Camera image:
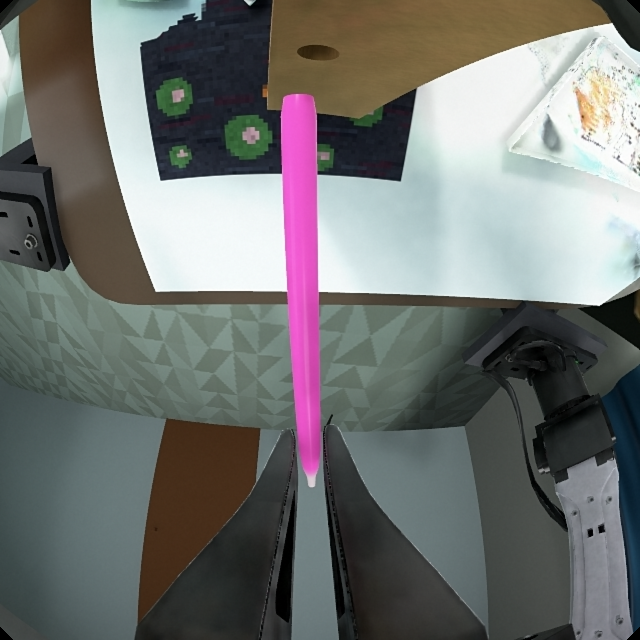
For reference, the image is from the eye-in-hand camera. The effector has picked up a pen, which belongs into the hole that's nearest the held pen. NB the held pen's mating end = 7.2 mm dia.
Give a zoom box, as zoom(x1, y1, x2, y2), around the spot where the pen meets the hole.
zoom(170, 0, 420, 250)
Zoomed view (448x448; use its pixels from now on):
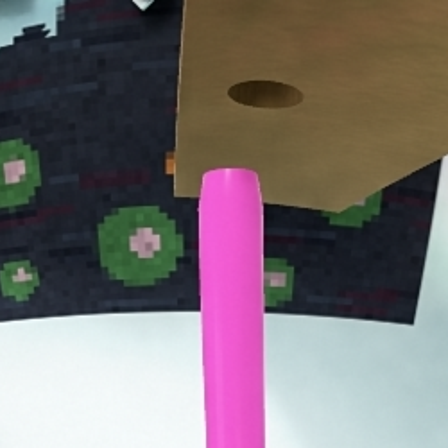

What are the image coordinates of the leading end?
(230, 174)

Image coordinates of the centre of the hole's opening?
(265, 95)

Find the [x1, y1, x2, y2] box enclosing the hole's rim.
[227, 80, 303, 108]

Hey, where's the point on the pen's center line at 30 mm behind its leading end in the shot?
(235, 422)

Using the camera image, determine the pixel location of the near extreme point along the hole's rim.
(268, 80)

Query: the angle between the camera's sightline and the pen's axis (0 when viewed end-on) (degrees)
75.5°

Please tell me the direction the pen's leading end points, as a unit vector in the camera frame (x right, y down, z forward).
[-0.01, -0.89, -0.46]

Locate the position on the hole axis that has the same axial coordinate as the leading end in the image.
(258, 177)

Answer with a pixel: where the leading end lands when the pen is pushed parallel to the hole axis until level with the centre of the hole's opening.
(238, 92)

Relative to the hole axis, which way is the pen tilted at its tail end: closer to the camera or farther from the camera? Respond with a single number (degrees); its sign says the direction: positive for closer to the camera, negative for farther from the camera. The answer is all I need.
-1.3

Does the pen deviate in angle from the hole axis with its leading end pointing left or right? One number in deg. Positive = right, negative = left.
-5.1
